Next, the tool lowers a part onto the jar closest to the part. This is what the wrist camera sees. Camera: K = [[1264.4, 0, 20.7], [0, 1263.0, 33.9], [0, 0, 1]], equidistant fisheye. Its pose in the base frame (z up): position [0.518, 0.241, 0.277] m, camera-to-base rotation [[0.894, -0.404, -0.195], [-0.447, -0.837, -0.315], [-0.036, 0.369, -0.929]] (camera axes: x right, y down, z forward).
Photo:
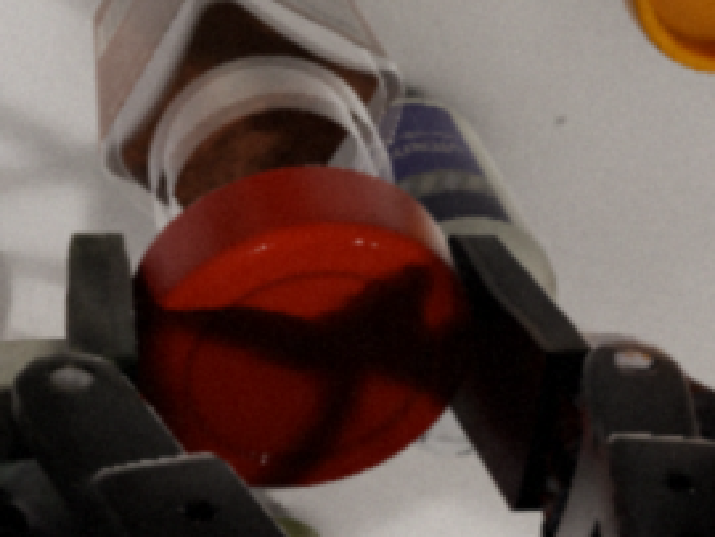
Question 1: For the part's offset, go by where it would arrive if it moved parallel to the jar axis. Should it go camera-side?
No.
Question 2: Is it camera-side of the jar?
Yes.
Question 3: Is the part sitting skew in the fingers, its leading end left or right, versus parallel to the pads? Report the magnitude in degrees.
0°
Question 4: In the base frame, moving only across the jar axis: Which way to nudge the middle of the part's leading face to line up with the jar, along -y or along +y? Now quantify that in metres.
-y, 0.0035 m
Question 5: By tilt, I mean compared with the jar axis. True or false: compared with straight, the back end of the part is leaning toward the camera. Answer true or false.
false
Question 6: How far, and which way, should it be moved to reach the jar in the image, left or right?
1.8 mm right
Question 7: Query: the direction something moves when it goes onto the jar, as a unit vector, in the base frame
[0.00, 0.00, -1.00]
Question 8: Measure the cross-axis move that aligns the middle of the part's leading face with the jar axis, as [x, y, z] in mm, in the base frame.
[1.3, -3.5, 0.0]
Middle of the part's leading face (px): (291, 304)
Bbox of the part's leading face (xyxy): [126, 164, 450, 424]
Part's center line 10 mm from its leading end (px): (303, 352)
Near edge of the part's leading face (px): (253, 172)
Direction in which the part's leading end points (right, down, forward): [0.02, -0.44, 0.90]
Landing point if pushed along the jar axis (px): (260, 190)
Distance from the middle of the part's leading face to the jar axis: 0.0037 m
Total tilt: 4°
